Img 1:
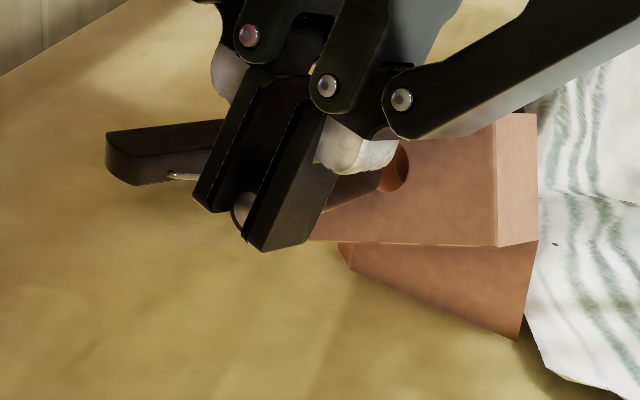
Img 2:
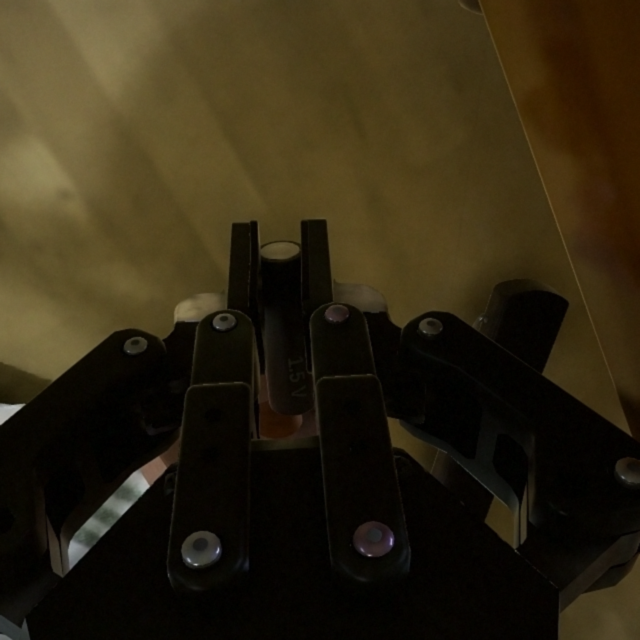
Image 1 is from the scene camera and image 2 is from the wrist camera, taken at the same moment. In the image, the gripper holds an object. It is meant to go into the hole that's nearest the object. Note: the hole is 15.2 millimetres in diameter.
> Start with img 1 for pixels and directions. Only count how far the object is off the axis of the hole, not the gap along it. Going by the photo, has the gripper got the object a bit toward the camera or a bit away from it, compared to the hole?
A bit away from the camera, 7 mm.
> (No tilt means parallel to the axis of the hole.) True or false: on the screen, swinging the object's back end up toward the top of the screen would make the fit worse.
False
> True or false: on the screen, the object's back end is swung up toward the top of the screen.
False
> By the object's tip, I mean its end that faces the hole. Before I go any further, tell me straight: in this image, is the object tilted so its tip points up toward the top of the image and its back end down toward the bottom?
Yes
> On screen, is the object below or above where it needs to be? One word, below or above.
below
